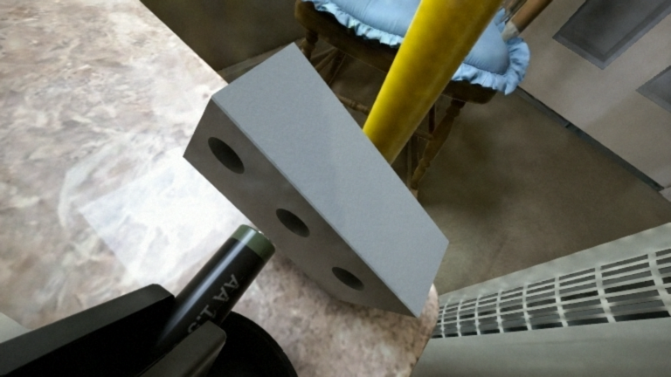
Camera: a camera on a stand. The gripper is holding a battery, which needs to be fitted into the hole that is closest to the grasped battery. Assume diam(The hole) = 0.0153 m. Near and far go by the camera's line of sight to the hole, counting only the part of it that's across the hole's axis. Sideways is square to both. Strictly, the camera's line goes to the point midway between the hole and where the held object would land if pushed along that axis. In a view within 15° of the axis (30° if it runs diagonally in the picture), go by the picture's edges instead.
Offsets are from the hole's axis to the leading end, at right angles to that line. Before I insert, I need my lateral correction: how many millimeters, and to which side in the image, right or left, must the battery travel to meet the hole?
5.7 mm, right
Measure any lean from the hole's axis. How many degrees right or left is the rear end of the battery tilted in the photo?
2° right.
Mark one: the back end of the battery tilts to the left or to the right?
right
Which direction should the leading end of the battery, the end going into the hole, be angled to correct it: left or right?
right
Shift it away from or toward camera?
Away
